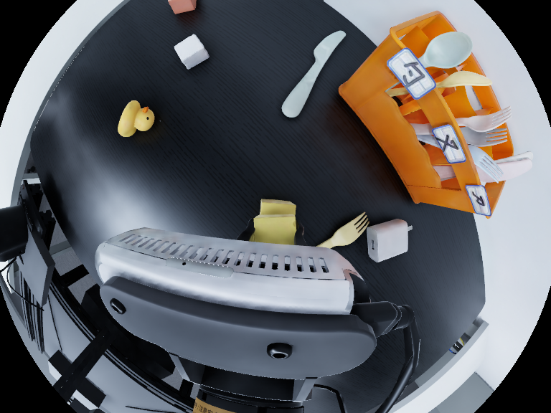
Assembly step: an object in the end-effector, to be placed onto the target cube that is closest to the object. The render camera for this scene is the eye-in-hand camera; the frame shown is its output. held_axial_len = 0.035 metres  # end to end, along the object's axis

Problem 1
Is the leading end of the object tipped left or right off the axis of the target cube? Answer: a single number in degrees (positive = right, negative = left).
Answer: 5.3
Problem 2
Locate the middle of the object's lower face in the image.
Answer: [276, 231]
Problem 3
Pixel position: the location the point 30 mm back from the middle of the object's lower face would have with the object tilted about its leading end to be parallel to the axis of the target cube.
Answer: [279, 240]
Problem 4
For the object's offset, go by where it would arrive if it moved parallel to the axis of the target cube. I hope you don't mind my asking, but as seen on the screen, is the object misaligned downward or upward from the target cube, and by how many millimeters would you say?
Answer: Downward, 9.7 mm
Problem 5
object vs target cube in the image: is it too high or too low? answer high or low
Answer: low
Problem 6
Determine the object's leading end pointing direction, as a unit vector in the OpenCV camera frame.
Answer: [0.03, -0.03, 1.00]
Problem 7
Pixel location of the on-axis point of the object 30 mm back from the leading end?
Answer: [275, 237]
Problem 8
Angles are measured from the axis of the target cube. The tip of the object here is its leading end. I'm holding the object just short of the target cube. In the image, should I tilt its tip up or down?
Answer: Up
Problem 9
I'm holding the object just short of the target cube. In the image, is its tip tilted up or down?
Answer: Down
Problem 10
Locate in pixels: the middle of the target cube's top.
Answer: [277, 220]
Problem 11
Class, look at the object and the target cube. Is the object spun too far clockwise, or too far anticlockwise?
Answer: anticlockwise
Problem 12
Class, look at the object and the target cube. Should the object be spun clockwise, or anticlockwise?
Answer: clockwise
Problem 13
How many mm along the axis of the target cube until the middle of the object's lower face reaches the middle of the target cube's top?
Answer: Can't tell exactly when looking along the axis: about 0 to 11 mm. A side view would help.
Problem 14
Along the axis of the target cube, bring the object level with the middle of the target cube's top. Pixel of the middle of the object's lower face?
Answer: [276, 230]
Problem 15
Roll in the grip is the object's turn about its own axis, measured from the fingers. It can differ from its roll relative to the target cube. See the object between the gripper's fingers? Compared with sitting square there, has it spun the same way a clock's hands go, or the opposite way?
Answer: It has spun the opposite way to a clock's hands, by 7.0°.
